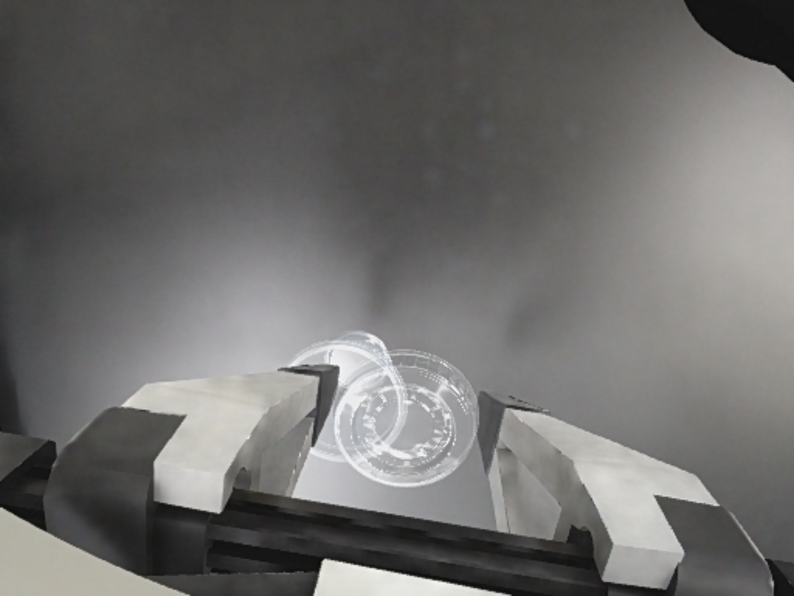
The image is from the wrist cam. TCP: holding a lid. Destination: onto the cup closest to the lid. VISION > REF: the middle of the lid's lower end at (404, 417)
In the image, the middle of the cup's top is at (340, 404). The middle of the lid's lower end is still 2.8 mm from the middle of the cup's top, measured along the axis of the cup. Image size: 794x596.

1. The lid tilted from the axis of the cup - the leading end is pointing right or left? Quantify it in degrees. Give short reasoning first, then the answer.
Leading end at (404, 417)
10 mm back along its center line: (402, 435)
If it were straight, that would be at (402, 433)
The difference has a component of 0.9 px right
At about 3.35 px/mm, that's 0.9 / 3.35 = 0.3 mm
Its rear end leans asin(0.3 / 10) = 2° that way, so its leading end points left
Answer: Left, 2°

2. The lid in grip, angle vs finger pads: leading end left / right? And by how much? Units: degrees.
0°

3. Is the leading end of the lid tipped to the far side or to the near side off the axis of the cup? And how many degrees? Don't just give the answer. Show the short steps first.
If it were straight, the lid would be seen about 29° from end-on
It's seen about 33° from end-on
Its rear end leans 33 - 29 = 4° to the far side, so its leading end points to the near side
Answer: Near side, 4°
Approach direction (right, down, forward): [0.07, -0.27, 0.96]
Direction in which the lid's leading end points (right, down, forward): [0.06, -0.34, 0.94]
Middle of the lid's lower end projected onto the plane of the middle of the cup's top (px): (404, 412)
